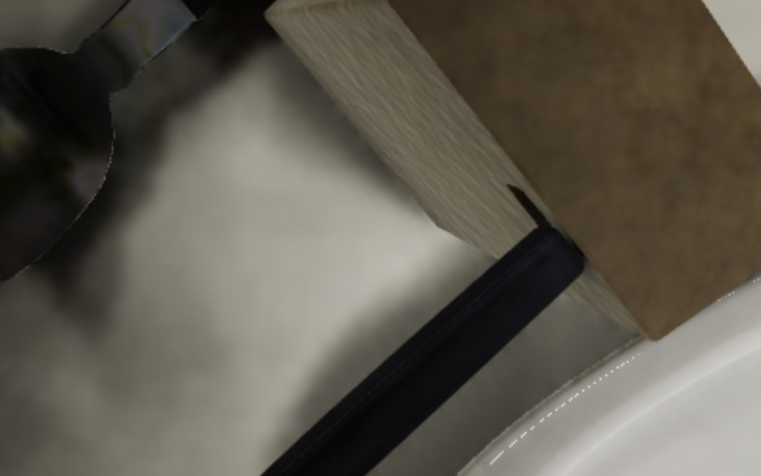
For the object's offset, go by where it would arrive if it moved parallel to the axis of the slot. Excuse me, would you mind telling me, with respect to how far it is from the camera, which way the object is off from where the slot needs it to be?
Too near the camera

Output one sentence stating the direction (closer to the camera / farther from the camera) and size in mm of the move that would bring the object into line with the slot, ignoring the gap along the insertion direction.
Move it 3.6 mm farther from the camera.

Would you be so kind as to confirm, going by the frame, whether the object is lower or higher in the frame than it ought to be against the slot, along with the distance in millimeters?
Lower, 4.9 mm

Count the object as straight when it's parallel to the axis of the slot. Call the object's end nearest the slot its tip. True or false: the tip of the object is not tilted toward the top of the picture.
False

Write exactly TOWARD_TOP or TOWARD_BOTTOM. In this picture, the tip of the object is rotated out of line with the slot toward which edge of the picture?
TOWARD_TOP

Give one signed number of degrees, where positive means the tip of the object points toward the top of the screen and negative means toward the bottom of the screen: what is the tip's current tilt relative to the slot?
5.9
